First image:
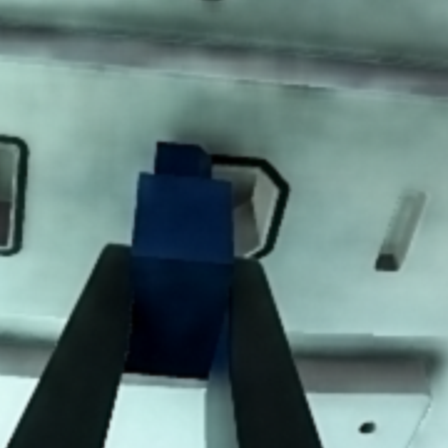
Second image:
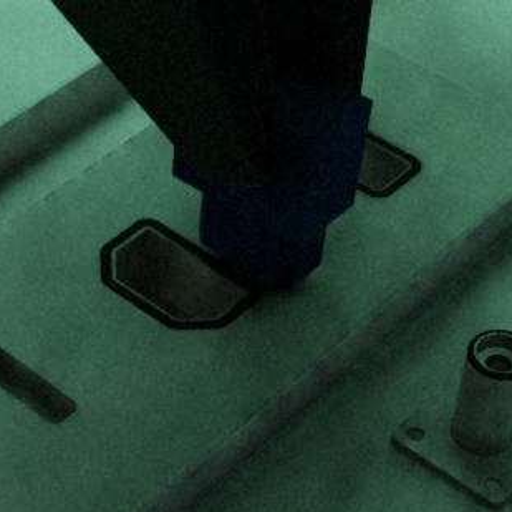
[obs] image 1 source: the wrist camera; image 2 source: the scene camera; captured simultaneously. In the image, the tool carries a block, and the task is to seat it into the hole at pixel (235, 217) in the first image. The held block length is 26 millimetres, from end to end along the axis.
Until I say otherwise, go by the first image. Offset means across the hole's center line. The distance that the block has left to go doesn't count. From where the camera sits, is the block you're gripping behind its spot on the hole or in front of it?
In front

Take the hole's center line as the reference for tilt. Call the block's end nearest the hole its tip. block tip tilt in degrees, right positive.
5

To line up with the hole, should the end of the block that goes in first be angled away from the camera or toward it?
toward

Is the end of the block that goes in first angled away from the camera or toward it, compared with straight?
away

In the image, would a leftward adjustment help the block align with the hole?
No
